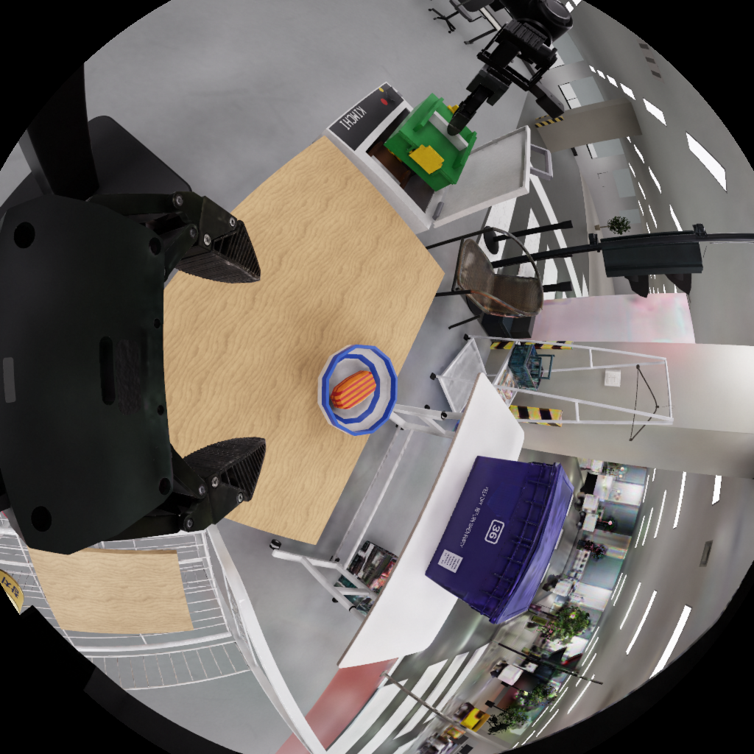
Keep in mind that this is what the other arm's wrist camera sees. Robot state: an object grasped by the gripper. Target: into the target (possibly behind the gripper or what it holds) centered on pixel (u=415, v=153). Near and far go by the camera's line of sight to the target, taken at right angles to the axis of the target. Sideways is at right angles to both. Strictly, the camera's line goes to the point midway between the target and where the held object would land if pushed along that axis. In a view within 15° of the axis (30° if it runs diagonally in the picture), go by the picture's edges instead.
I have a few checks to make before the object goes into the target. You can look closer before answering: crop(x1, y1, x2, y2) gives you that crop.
crop(300, 50, 510, 260)
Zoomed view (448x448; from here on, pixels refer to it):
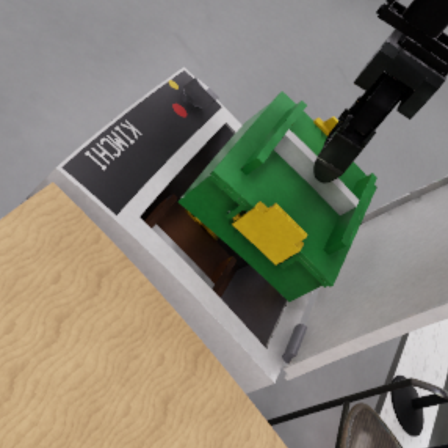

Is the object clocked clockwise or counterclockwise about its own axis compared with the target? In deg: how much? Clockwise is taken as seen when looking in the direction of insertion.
1° counterclockwise

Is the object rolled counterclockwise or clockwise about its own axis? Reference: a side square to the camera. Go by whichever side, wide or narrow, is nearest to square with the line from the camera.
counterclockwise

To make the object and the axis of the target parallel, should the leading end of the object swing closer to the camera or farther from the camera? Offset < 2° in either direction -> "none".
closer

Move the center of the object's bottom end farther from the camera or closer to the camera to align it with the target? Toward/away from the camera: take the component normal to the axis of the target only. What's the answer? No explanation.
closer

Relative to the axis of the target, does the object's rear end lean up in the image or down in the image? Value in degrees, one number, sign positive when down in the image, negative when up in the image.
-4

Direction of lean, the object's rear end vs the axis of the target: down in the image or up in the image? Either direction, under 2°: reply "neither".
up
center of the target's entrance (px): (245, 221)
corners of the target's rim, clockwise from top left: (226, 121), (320, 229), (266, 349), (139, 217)
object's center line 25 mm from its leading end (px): (282, 193)
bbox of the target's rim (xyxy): [139, 121, 320, 349]
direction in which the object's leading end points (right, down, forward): [-0.54, -0.08, 0.84]
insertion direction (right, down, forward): [-0.65, -0.04, 0.76]
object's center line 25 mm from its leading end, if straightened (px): (285, 194)
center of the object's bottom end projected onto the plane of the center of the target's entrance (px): (251, 212)
